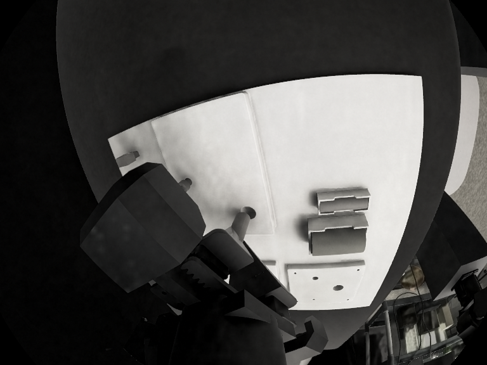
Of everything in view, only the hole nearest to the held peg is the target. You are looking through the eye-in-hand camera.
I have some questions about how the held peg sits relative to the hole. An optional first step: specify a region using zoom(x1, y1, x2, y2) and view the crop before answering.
zoom(200, 180, 300, 280)
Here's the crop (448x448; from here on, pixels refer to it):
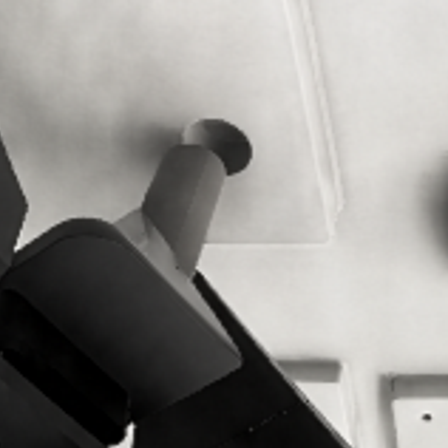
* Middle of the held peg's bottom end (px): [193, 169]
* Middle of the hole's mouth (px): [216, 148]
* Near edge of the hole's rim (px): [227, 122]
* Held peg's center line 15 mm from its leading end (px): [177, 210]
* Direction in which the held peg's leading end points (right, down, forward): [0.24, -0.48, 0.85]
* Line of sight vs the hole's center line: 40 degrees
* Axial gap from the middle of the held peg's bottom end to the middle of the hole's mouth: 4.3 mm
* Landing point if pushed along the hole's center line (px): [198, 157]
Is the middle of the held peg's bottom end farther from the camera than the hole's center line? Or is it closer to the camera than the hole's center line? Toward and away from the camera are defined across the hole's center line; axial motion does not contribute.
Farther
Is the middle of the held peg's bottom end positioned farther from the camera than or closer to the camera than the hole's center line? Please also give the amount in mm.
5.1 mm farther
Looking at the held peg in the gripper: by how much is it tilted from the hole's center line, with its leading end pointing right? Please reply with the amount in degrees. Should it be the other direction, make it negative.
-1
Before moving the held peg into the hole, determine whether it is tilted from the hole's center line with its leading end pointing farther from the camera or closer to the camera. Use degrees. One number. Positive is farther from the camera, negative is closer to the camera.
0
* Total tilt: 2 degrees
